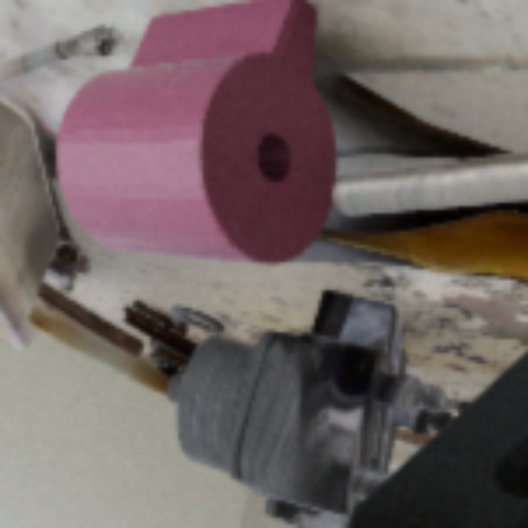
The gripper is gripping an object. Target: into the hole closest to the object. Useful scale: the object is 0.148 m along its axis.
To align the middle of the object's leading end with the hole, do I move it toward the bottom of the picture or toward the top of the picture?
up

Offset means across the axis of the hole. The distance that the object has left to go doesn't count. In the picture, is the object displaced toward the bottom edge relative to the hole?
Yes

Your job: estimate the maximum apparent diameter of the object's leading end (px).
41

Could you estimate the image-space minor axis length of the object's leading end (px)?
26

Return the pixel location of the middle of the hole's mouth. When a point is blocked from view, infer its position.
(274, 158)

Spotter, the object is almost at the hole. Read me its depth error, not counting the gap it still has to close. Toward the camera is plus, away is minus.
+3.3 mm

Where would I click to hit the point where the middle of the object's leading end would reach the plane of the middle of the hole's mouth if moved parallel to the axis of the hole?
(264, 194)

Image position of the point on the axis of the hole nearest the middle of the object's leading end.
(351, 156)

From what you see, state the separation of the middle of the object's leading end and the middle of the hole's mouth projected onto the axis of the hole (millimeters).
19.5

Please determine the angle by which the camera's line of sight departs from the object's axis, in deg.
50.3

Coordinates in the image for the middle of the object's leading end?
(342, 194)

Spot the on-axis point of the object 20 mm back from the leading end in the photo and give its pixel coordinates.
(432, 187)
